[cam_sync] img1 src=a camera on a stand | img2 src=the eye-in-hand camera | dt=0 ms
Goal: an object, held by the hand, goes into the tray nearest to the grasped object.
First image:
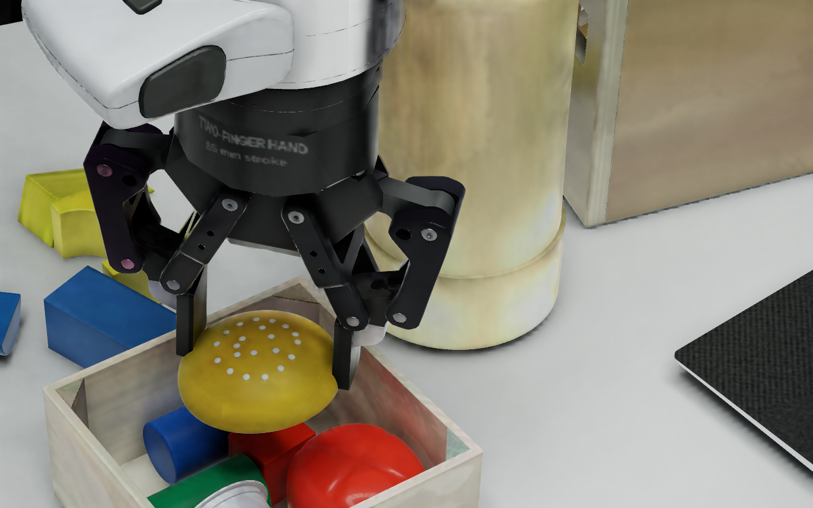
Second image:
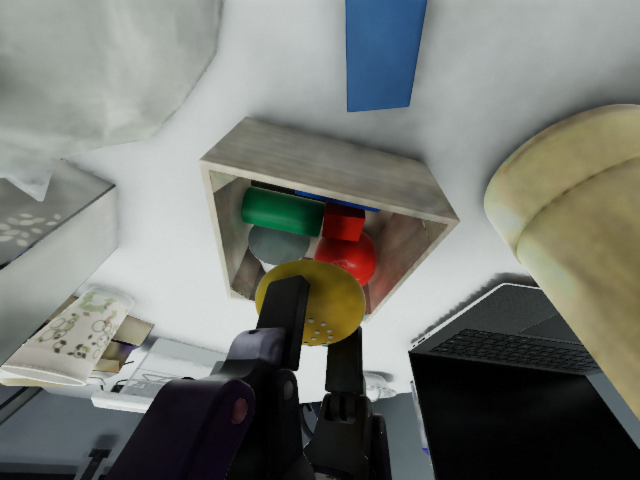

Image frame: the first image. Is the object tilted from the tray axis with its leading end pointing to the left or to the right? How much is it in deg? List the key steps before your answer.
Leading end at [261, 383]
20 mm back along its center line: [256, 344]
If it were straight, that would be at [260, 347]
The difference has a component of 4.8 px to the left
At about 2.53 px/mm, that's 4.8 / 2.53 = 1.9 mm
Its rear end leans asin(1.9 / 20) = 5° that way, so its leading end points to the right
=> Right, 5 degrees

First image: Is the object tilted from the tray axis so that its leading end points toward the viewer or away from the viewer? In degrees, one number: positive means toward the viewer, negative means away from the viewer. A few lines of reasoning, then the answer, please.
If it were straight, the object would be seen about 46° from end-on
It's seen about 53° from end-on
Its rear end leans 53 - 46 = 7° away from the viewer, so its leading end points toward the viewer
=> 7

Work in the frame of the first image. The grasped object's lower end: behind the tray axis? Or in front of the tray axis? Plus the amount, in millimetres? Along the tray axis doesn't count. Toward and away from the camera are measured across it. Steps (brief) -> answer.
The first image: leading end at [261, 383], tray at [260, 419]
The second image: leading end at [311, 296], tray at [313, 270]
Let g be the gap along the axis, d the offset away from the first image's camera, and s the offset to the right in the first image
s ≈ 0.8 mm
In the first image it looks 14.2 mm out along the axis: 0.71 g + 0.71 d = 14.2
In the second image it looks 16.3 mm out along the axis: 0.81 g - 0.46 d + 0.36 s = 16.3
Solving: g = 19.9 mm, d = 0.1 mm
=> Behind, 0.1 mm

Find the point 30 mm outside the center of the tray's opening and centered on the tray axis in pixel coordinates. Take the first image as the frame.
[259, 365]

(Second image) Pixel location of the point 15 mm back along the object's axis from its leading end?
[308, 318]

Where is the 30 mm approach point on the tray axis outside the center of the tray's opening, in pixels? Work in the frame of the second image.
[308, 311]

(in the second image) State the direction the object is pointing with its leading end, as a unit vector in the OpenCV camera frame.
[0.07, -0.61, 0.79]

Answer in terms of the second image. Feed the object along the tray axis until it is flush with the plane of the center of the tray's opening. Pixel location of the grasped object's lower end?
[314, 270]

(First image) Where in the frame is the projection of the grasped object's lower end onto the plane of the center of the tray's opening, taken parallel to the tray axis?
[262, 419]
